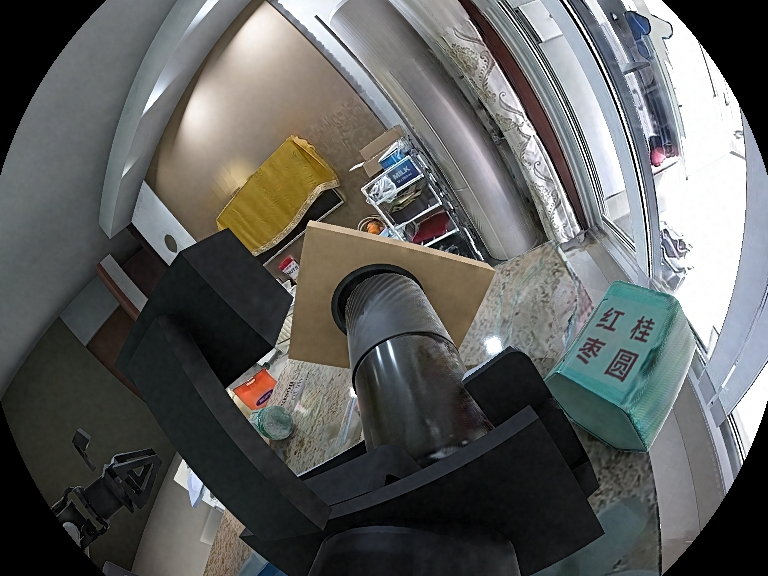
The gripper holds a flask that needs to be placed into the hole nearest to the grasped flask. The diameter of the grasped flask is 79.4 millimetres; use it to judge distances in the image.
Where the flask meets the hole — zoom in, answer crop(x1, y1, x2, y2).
crop(230, 226, 580, 576)
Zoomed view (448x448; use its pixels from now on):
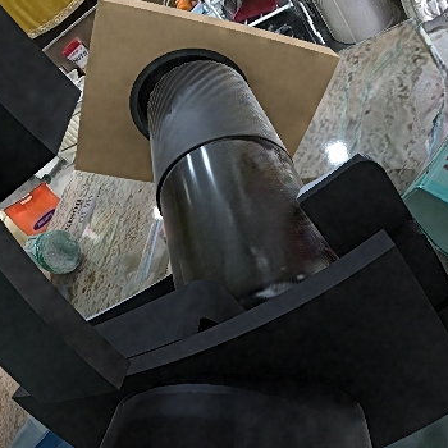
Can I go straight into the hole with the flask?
Not yet. Tilt the flask's back end 3° to the left and 2° further from the camera, pivoting on its leading end. Shift the flask 6.5 mm to the left. Then push it straight in.
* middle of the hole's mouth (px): (190, 104)
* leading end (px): (200, 109)
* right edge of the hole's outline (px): (243, 93)
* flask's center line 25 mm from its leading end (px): (206, 127)
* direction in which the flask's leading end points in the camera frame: [-0.15, -0.41, 0.90]
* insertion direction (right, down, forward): [-0.11, -0.46, 0.88]
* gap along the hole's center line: 10.8 mm
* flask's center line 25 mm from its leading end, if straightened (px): (204, 128)
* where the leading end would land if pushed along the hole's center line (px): (198, 102)
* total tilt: 4°
